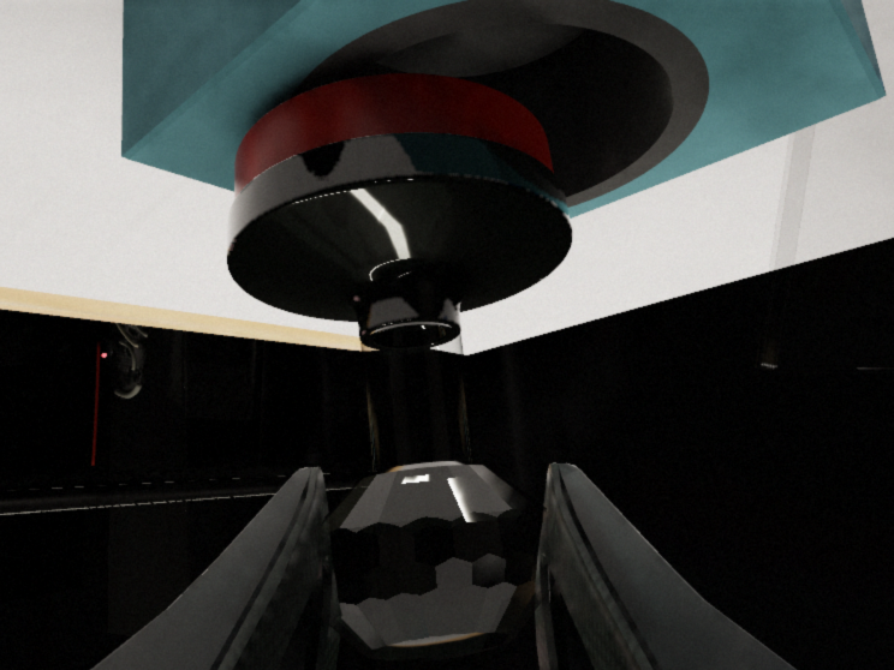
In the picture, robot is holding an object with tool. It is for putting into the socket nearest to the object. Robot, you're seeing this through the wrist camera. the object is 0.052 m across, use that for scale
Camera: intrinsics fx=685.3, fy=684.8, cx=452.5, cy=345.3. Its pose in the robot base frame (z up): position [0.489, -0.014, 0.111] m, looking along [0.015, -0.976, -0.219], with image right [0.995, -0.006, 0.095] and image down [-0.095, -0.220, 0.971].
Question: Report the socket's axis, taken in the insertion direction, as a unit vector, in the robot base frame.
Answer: [0.00, 0.00, -1.00]

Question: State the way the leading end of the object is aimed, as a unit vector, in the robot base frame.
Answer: [-0.01, -0.06, -1.00]

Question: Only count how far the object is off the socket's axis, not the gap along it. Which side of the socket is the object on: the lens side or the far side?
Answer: the lens side

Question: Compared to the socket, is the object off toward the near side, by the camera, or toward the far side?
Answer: Toward the near side, 2 mm.

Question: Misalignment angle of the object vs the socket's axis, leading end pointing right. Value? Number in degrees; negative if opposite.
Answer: -1

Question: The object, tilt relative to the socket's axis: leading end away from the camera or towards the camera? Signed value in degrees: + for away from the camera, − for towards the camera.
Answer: 4

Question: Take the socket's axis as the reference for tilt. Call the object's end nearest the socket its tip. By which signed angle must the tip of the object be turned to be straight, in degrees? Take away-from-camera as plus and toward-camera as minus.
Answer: -4°

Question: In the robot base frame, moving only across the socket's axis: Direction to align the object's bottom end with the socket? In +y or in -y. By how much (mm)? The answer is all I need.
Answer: -y, 1 mm

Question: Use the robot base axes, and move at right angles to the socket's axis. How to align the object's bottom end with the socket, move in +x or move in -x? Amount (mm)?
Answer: +x, 16 mm

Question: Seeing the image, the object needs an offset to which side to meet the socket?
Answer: The right

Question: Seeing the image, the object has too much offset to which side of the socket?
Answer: The left

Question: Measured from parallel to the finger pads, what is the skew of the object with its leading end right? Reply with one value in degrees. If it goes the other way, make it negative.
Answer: -5
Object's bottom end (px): (395, 175)
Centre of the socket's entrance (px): (492, 143)
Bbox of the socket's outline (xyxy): [314, 23, 673, 215]
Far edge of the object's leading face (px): (411, 240)
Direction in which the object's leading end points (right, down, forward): [-0.11, -0.95, 0.28]
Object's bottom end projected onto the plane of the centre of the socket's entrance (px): (393, 148)
